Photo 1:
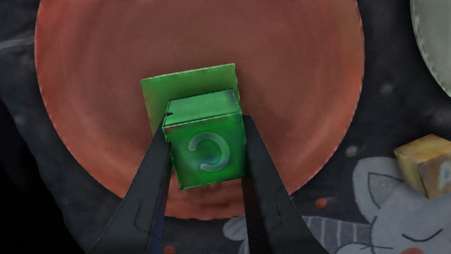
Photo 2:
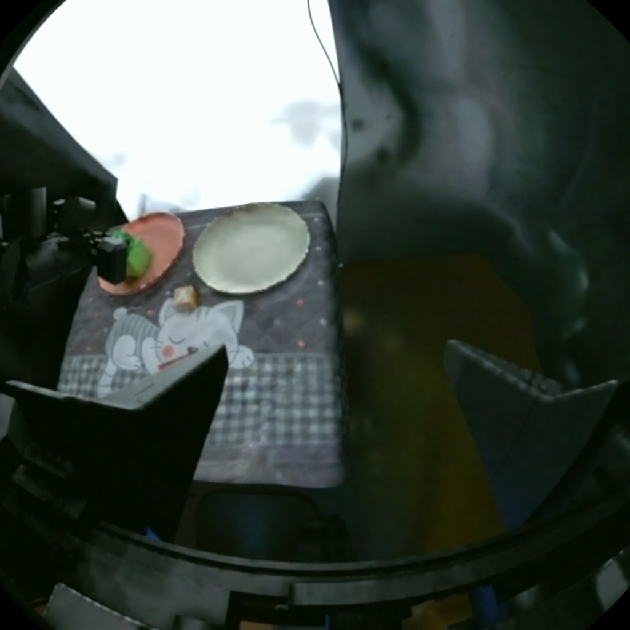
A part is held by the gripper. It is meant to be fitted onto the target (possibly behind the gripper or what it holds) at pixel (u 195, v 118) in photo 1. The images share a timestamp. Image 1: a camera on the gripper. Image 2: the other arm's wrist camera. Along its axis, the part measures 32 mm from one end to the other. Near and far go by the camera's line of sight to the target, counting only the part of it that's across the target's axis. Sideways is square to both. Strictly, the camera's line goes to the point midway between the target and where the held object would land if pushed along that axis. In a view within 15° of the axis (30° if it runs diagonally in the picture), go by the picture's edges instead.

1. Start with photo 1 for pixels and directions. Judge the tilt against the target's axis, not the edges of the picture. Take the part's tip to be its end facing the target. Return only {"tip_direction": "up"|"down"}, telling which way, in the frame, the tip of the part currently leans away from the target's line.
{"tip_direction": "up"}
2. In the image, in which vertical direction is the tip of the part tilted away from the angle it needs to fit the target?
Up
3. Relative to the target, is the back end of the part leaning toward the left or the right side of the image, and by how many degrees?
Toward the right side, 6 degrees
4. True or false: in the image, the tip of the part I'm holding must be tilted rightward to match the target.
True
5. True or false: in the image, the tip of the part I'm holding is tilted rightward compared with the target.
False
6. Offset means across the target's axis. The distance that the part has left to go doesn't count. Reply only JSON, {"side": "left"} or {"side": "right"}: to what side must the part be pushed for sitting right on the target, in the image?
{"side": "left"}
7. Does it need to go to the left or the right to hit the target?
left
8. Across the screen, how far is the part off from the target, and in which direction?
6.6 mm to the right
